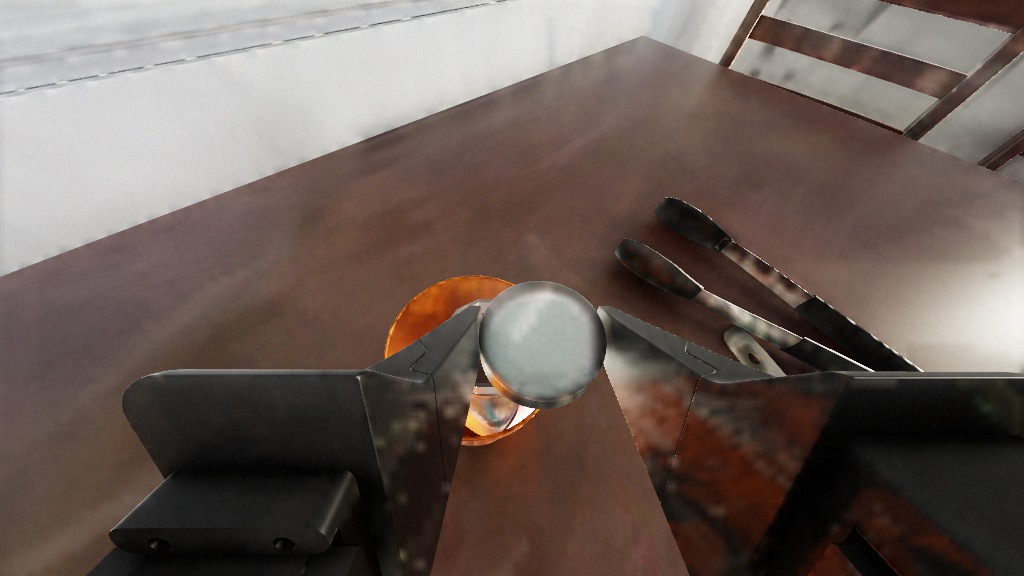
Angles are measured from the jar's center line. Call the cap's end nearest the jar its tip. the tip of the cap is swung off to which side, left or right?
right

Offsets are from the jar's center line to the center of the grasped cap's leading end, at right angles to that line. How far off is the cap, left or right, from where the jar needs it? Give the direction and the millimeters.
18.3 mm right
